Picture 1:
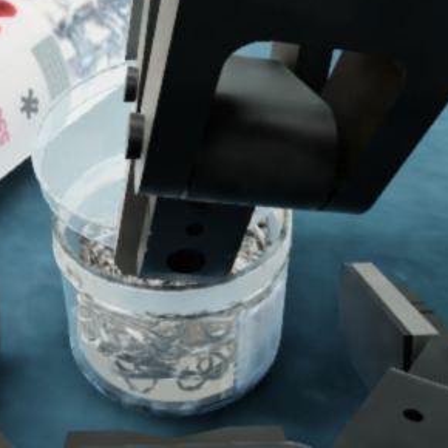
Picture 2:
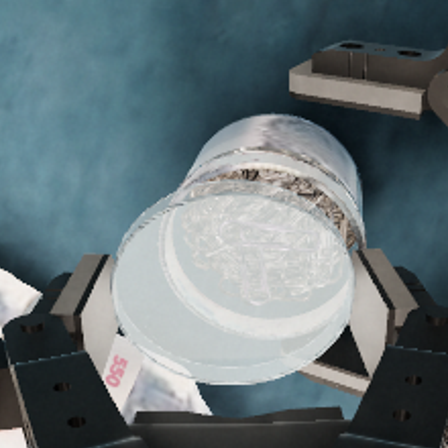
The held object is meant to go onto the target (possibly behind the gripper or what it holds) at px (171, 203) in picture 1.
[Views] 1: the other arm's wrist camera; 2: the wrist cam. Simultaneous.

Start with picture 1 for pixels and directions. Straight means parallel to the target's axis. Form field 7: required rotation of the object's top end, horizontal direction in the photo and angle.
Right, 2.9°
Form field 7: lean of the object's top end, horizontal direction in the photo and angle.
Left, 2.9°
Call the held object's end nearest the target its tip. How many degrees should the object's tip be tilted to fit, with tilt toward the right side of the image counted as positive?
-2.9°
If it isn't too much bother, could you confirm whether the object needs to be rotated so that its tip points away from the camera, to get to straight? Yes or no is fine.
No
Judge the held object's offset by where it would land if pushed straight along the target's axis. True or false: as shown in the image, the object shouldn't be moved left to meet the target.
True
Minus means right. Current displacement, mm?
0.7 mm
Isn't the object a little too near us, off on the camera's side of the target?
No
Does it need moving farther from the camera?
No.
